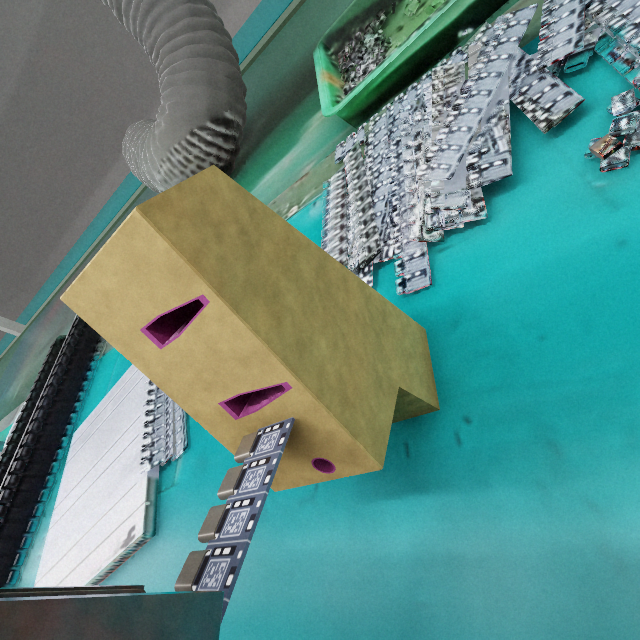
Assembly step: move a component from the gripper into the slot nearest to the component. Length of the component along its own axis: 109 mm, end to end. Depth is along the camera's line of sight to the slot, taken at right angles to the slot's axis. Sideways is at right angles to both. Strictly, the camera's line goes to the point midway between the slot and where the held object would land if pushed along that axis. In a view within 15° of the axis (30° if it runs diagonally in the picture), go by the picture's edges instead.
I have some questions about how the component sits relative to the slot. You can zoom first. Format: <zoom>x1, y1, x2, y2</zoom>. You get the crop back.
<zoom>60, 330, 370, 640</zoom>
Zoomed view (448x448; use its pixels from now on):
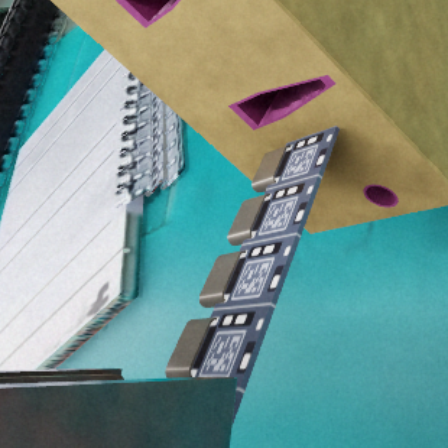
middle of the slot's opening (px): (283, 100)
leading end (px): (304, 138)
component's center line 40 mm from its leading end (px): (214, 361)
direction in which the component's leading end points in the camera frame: [0.24, -0.62, 0.75]
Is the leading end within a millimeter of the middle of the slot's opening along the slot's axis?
yes
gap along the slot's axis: 0.6 mm
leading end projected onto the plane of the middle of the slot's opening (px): (305, 136)
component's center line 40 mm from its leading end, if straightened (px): (198, 351)
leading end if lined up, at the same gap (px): (281, 102)
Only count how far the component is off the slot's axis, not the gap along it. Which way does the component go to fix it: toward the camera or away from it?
Toward the camera, 7.1 mm.
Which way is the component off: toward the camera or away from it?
Away from the camera, 7.1 mm.
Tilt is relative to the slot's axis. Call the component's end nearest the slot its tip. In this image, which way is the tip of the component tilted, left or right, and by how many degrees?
Left, 4 degrees
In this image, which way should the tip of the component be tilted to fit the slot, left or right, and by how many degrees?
Right, 4 degrees
